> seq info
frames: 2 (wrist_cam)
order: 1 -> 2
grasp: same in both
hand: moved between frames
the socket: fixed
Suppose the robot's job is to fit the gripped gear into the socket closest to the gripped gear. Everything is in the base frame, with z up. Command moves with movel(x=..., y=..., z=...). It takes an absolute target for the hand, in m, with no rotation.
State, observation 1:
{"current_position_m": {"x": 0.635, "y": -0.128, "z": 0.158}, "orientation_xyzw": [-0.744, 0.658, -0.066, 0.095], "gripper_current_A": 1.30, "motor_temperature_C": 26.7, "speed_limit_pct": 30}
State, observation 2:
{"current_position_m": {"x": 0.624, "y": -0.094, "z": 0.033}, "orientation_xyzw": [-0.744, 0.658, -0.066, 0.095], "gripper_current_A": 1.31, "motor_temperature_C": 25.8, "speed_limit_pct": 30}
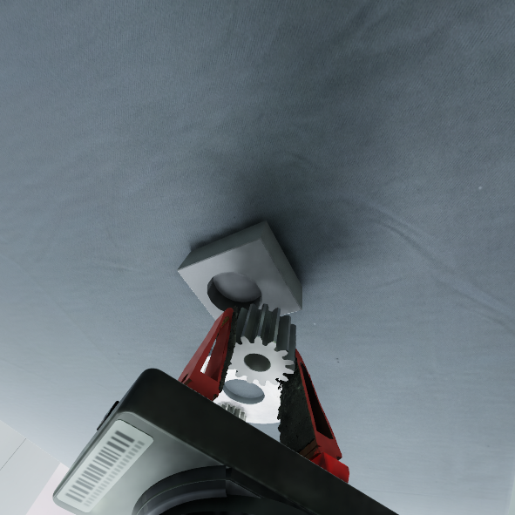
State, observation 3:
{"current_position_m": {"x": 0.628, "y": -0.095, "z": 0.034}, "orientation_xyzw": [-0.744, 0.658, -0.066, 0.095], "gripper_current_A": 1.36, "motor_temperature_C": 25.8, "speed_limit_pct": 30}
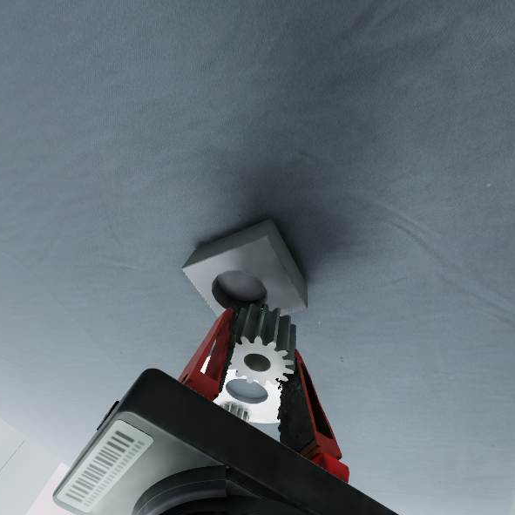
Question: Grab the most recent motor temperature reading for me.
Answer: 25.8 C
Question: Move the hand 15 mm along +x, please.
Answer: movel(x=0.643, y=-0.095, z=0.034)
